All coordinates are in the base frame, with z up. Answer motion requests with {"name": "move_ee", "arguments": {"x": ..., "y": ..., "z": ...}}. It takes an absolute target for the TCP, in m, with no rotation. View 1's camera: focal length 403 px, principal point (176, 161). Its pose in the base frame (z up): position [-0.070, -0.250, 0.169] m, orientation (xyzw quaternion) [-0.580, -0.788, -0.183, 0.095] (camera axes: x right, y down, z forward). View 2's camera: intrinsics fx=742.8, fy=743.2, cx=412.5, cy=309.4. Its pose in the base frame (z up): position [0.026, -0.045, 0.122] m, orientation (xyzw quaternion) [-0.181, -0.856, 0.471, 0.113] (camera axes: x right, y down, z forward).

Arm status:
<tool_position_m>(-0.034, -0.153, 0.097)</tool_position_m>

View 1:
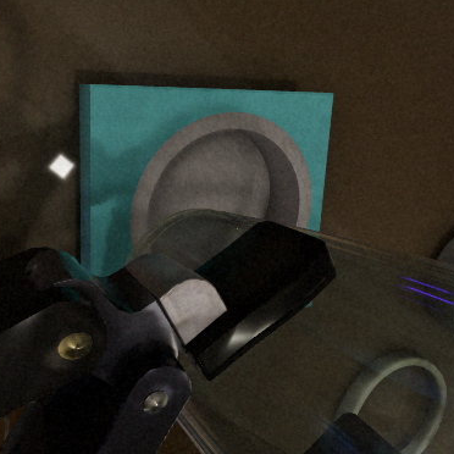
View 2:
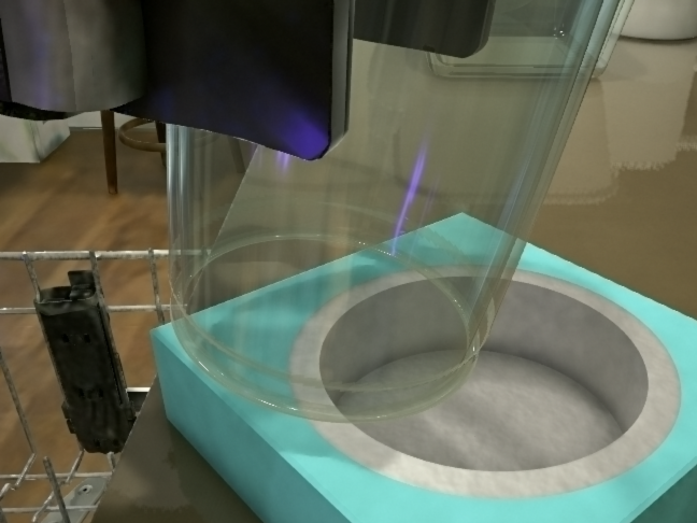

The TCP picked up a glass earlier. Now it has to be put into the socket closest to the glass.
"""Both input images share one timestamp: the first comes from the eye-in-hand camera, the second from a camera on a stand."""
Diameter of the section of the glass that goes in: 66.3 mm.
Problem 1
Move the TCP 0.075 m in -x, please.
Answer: {"name": "move_ee", "arguments": {"x": -0.109, "y": -0.153, "z": 0.097}}

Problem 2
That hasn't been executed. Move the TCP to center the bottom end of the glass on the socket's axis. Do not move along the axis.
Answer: {"name": "move_ee", "arguments": {"x": -0.065, "y": -0.141, "z": 0.097}}
